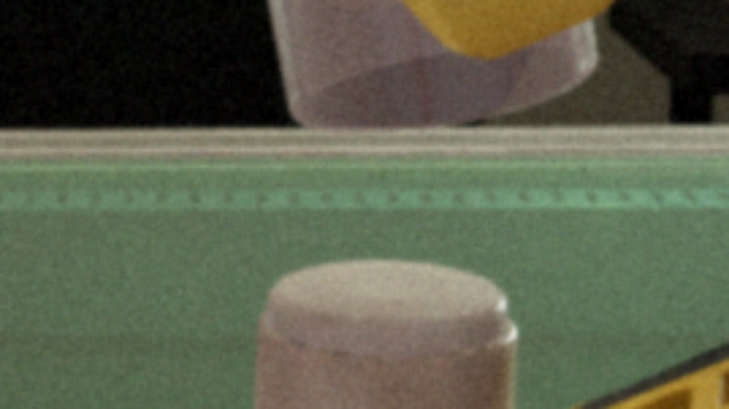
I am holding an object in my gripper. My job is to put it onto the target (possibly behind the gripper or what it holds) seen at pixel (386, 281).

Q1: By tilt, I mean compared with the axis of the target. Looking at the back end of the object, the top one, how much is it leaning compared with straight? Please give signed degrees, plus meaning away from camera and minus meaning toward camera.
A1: -4°

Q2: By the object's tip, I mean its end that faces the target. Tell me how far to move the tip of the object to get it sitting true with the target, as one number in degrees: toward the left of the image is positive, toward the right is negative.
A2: 11°

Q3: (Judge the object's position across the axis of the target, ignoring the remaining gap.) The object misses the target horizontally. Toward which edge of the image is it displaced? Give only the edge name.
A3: right

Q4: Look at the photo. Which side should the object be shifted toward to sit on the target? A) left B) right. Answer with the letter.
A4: A

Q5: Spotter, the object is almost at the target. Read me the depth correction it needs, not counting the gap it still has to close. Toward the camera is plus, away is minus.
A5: -8.3 mm
